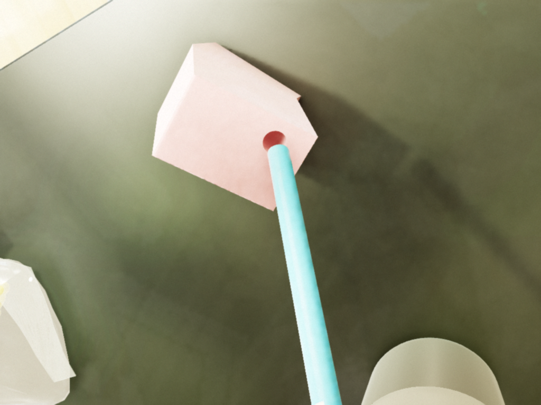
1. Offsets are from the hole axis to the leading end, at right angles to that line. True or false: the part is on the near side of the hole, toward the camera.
True
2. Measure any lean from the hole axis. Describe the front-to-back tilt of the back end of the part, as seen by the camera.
Leaning away from the camera
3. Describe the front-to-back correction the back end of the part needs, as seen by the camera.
Leaning toward the camera
